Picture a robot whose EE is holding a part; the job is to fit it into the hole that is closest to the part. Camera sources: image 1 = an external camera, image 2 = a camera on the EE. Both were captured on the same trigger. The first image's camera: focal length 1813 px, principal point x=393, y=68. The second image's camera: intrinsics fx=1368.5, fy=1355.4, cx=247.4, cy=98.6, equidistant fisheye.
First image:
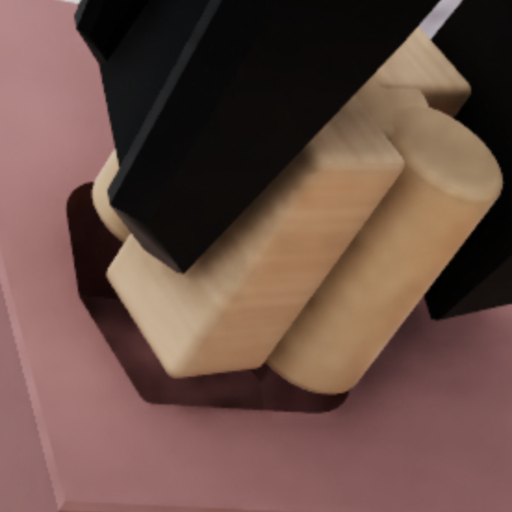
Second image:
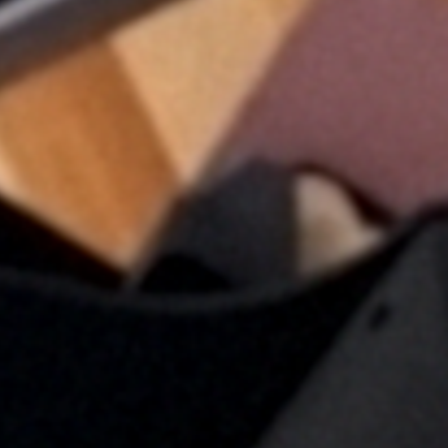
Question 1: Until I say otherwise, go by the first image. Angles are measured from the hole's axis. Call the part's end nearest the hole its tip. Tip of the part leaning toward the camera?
Yes
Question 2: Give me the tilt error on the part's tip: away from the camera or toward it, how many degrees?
Toward the camera, 2°
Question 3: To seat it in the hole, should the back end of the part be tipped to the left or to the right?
left
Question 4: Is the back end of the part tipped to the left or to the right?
right
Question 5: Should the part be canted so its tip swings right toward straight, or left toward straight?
Right
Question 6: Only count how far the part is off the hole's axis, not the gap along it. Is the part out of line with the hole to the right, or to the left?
right
